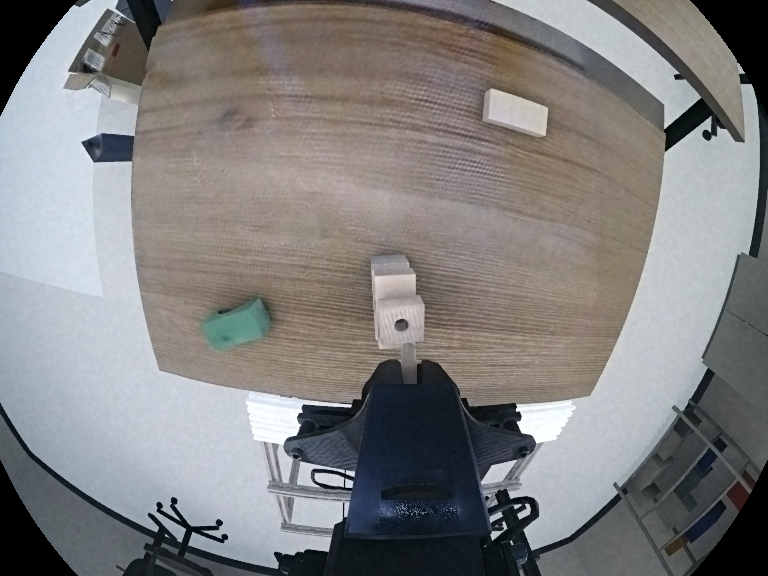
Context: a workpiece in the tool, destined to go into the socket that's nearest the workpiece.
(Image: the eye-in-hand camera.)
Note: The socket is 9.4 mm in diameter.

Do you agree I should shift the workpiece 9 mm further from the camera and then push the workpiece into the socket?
Not yet. That move goes the wrong way. Tilt the workpiece's tail end 7° to the right, pivoting on its leading end. Move the workpiece 9 mm nearer to the camera. Then push it straight in.
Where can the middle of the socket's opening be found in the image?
(401, 325)
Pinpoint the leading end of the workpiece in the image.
(408, 348)
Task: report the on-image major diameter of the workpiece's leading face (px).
14 px
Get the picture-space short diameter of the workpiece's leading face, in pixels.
12 px
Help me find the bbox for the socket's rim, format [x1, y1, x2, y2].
[394, 319, 408, 331]
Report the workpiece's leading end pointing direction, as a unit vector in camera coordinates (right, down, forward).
[0.06, -0.36, 0.93]
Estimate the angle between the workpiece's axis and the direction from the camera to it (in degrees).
33°
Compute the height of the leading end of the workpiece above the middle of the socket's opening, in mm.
16 mm
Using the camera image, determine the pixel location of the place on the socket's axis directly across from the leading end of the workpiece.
(404, 337)
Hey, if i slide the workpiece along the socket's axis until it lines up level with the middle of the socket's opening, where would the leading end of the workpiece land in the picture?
(405, 336)
